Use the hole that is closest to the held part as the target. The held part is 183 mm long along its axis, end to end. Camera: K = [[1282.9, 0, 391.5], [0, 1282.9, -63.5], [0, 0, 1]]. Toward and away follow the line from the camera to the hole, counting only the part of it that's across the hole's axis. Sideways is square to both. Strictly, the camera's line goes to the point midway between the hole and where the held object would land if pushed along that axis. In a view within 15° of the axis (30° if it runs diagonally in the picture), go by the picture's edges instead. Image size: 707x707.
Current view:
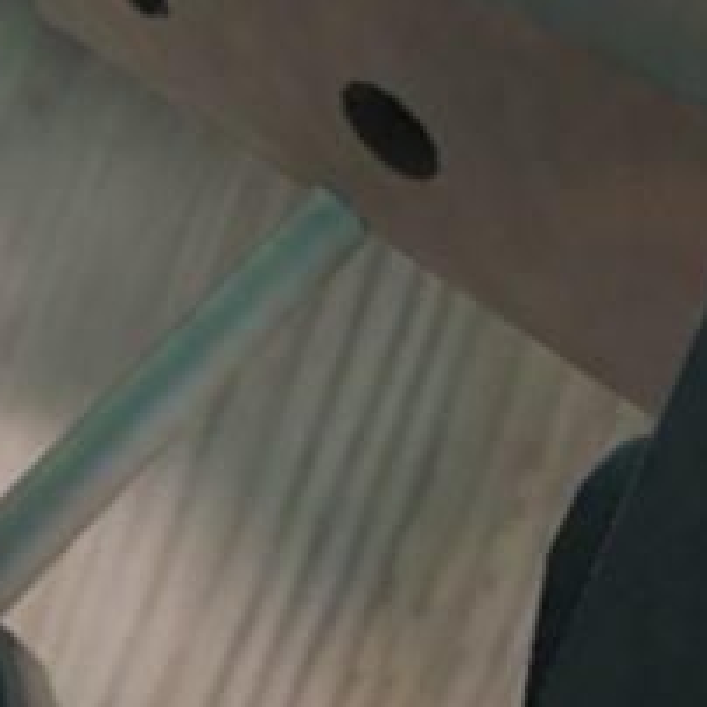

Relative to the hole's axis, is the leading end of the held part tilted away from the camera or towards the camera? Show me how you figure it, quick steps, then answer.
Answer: If it were straight, the held part would be seen about 67° from end-on
It's seen about 80° from end-on
Its tail end leans 80 - 67 = 13° away from the camera, so its leading end points towards the camera
Answer: towards

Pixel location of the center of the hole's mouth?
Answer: [389, 131]

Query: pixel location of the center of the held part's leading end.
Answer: [347, 206]

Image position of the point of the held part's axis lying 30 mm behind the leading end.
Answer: [68, 489]

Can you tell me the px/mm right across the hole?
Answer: 11.6

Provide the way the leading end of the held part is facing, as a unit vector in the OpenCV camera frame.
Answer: [0.69, -0.64, 0.33]

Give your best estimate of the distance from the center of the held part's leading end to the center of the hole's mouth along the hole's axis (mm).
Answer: 7.8 mm

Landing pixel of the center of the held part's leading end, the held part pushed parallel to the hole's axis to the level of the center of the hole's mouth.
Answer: [406, 145]
